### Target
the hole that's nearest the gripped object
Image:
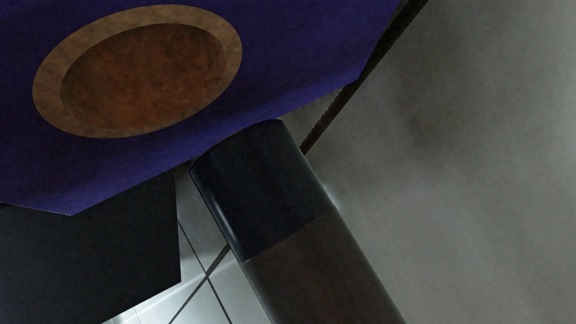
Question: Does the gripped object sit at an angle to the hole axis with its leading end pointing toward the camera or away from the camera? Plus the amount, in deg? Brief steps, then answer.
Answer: If it were straight, the gripped object would be seen about 72° from end-on
It's seen about 76° from end-on
Its rear end leans 76 - 72 = 4° away from the camera, so its leading end points toward the camera
=> Toward, 4°
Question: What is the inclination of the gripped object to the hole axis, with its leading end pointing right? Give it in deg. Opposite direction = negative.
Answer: -2
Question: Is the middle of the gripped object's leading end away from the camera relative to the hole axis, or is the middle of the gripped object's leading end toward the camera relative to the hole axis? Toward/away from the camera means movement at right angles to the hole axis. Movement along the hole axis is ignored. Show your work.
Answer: Leading end at [237, 147], hole at [153, 84]
Gap along the axis ≈ 12.3 mm
Pushed straight in, it lands at [213, 103]
Its miss has a component of 41.1 px away from the camera
Scale that way ≈ 2.5 px/mm
Offset = 41.1 / 2.5 = 16.4 mm
=> Away
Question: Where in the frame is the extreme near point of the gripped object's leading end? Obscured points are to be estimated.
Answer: [233, 132]
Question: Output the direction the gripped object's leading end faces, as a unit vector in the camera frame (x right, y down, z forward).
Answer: [-0.51, -0.85, 0.12]
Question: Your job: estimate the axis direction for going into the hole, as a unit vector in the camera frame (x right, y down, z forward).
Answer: [-0.48, -0.85, 0.20]
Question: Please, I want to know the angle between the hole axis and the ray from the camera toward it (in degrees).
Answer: 57°
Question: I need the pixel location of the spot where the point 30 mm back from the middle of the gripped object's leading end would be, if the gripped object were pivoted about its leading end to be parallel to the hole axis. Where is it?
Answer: [301, 269]
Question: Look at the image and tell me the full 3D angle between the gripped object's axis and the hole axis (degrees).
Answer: 5°
